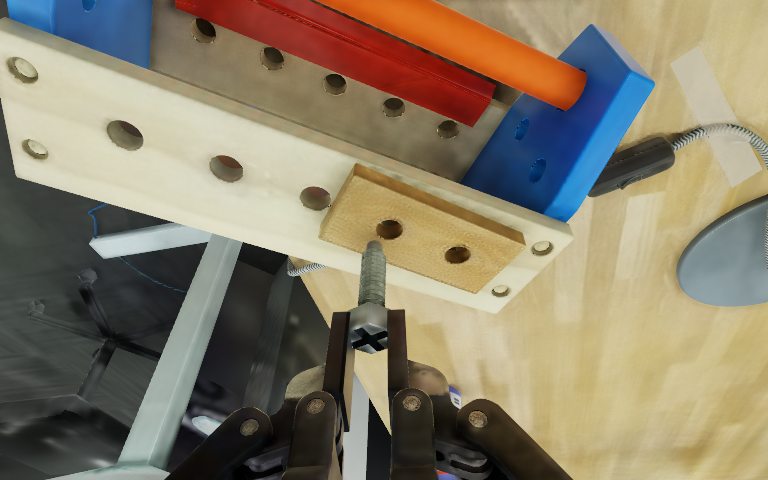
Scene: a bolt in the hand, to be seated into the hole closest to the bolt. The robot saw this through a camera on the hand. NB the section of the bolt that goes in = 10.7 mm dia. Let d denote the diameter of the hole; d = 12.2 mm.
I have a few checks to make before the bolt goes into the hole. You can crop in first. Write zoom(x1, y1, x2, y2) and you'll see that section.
zoom(290, 190, 440, 340)
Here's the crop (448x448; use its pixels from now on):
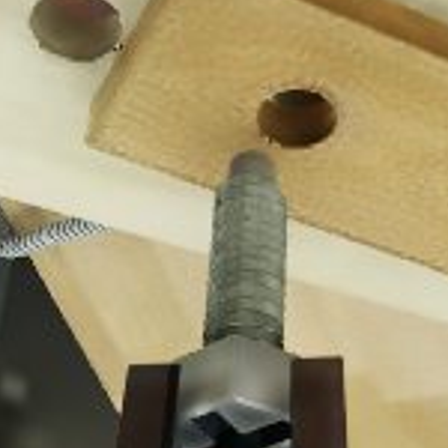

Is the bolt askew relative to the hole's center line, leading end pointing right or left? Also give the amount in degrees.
0°

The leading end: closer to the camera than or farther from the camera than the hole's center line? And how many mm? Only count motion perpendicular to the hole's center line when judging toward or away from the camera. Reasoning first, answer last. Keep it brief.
Leading end at (252, 166), hole at (297, 120)
Gap along the axis ≈ 4.5 mm
Pushed straight in, it lands at (253, 145)
Its miss has a component of 26.8 px farther from the camera
Scale that way ≈ 4.64 px/mm
Offset = 26.8 / 4.64 = 5.8 mm
=> farther, 5.8 mm

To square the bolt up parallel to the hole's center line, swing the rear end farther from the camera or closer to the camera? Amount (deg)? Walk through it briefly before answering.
If it were straight, the bolt would be seen about 46° from end-on
It's seen about 43° from end-on
Its rear end leans 46 - 43 = 3° closer to the camera, so its leading end points farther from the camera
=> farther, 3°

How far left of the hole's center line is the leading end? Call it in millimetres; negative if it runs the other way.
6.5

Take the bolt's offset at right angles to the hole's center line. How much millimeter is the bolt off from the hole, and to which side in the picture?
6.5 mm to the left

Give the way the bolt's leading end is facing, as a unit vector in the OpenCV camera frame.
[0.02, -0.67, 0.74]
